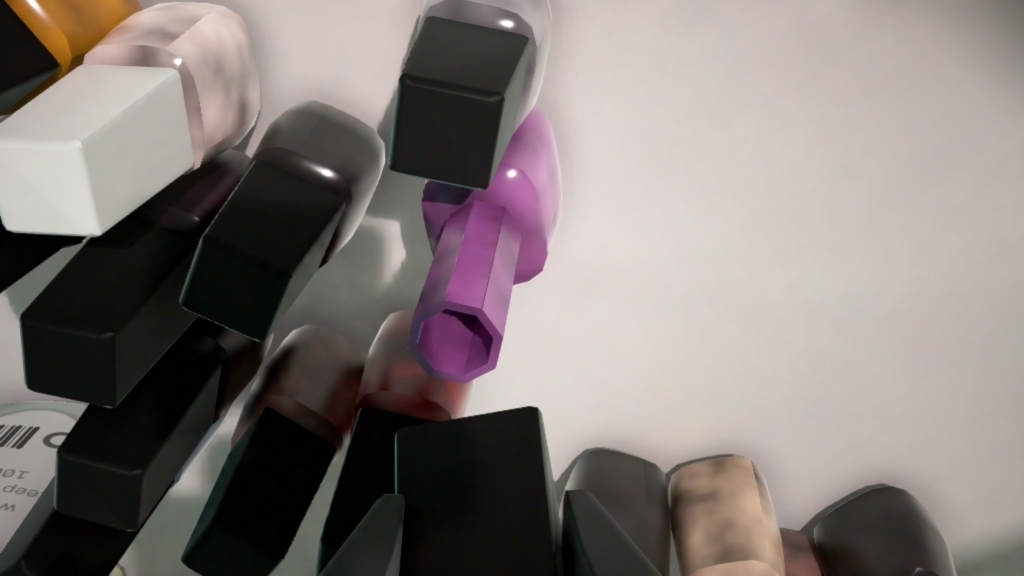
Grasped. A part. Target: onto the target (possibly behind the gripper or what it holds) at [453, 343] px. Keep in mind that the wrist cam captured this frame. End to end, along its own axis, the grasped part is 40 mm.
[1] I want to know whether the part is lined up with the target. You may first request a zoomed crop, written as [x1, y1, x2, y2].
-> [320, 96, 800, 576]
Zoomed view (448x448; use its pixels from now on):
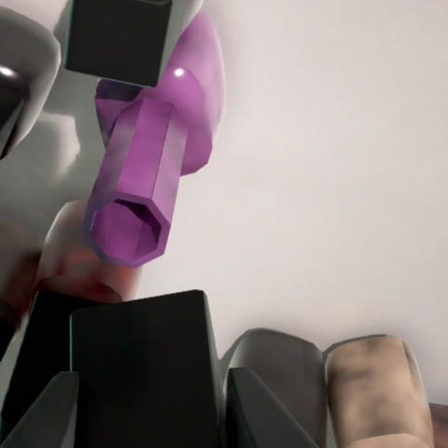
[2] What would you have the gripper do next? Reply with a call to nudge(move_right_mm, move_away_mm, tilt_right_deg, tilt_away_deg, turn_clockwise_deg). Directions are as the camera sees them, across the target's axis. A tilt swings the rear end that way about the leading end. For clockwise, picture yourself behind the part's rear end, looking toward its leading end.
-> nudge(-7.7, -5.2, -9, 4, 0)
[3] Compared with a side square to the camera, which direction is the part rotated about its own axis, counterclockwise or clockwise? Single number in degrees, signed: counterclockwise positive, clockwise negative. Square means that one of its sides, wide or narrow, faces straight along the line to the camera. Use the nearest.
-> 7
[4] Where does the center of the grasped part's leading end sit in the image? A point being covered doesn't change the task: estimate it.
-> (148, 353)
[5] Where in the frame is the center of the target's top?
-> (125, 230)
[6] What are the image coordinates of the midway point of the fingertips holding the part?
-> (154, 405)
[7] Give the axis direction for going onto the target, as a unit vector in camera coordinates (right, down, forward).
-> [0.09, -0.48, 0.87]
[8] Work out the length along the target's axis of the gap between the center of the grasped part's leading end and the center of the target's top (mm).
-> 22.3 mm
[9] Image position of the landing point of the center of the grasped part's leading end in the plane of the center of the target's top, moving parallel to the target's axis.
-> (164, 265)
